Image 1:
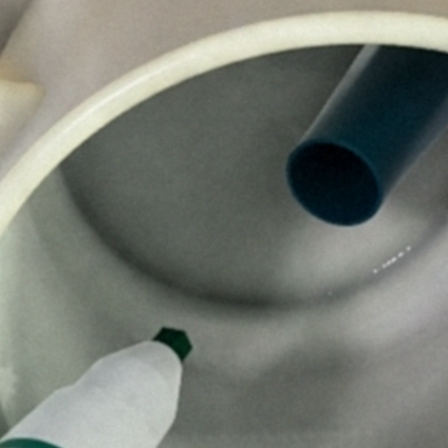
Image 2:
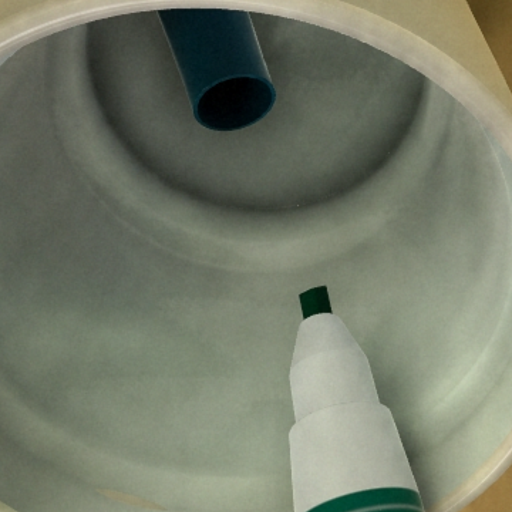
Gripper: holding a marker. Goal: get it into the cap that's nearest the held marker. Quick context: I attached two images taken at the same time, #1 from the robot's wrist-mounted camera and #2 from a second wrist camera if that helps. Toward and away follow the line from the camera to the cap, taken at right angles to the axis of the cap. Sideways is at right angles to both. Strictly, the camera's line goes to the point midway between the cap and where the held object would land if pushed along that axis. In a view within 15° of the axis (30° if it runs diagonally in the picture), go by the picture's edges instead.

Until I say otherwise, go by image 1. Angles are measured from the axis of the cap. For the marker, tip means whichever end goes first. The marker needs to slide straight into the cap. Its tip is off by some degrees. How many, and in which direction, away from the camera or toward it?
8 degrees, away from the camera.
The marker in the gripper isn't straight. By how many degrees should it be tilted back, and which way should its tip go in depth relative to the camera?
8°, tip toward the camera
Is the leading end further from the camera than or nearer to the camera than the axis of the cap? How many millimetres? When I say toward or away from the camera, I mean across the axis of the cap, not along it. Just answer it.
Further, 6 mm
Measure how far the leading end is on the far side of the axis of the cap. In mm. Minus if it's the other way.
6
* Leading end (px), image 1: (176, 333)
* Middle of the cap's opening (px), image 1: (333, 183)
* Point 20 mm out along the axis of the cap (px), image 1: (271, 265)
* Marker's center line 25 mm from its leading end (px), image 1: (90, 440)
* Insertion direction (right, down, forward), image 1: [0.51, -0.61, 0.60]
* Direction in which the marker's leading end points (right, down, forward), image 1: [0.47, -0.54, 0.70]
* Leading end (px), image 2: (314, 284)
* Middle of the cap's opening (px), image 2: (235, 103)
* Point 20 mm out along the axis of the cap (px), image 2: (267, 196)
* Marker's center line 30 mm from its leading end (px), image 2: (350, 461)
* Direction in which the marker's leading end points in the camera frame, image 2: [-0.23, -0.80, 0.55]
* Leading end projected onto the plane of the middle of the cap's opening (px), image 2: (255, 122)
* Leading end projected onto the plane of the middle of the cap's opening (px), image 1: (289, 188)
